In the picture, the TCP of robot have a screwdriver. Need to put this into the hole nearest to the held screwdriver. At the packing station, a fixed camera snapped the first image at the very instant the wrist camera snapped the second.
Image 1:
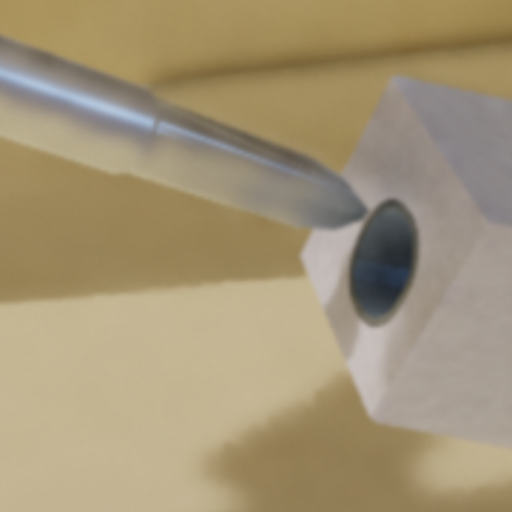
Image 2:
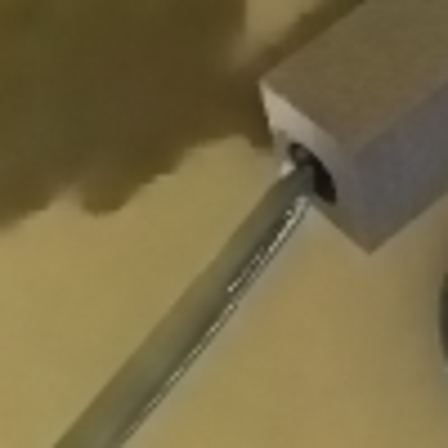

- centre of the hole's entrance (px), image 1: (382, 262)
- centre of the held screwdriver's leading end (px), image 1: (363, 212)
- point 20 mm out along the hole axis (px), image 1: (134, 212)
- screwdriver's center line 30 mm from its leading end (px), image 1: (31, 96)
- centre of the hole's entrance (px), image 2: (312, 173)
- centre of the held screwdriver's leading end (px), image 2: (312, 169)
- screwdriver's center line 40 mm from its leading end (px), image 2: (127, 399)
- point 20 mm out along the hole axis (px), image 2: (203, 255)
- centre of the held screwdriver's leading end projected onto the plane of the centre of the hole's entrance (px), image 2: (319, 163)
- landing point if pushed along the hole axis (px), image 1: (379, 215)

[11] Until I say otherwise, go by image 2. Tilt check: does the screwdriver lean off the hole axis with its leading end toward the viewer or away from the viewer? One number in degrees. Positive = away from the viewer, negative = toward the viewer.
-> 1.0

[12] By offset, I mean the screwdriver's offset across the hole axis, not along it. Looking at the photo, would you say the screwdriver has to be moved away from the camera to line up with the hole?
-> Yes

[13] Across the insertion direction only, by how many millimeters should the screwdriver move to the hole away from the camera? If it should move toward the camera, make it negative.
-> +4.0 mm
